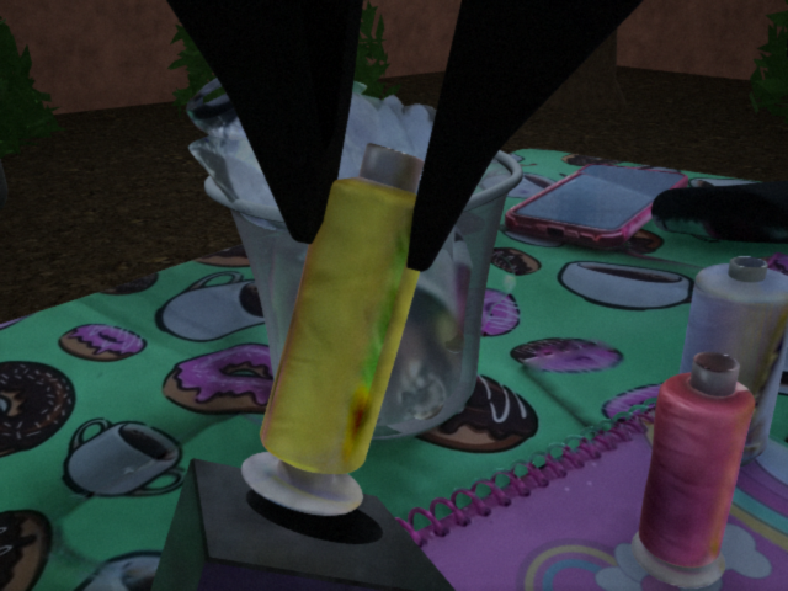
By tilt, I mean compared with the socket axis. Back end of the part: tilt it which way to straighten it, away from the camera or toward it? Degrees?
Away from the camera, 8°
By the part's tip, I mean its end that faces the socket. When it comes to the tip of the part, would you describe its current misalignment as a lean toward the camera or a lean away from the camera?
Away
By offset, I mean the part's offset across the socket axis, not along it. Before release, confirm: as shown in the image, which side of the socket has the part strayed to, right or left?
Left
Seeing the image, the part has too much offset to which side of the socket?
The left
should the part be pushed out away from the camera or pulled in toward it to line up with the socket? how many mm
pushed out away from the camera, 4.9 mm
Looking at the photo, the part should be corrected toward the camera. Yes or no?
No
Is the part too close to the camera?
Yes.
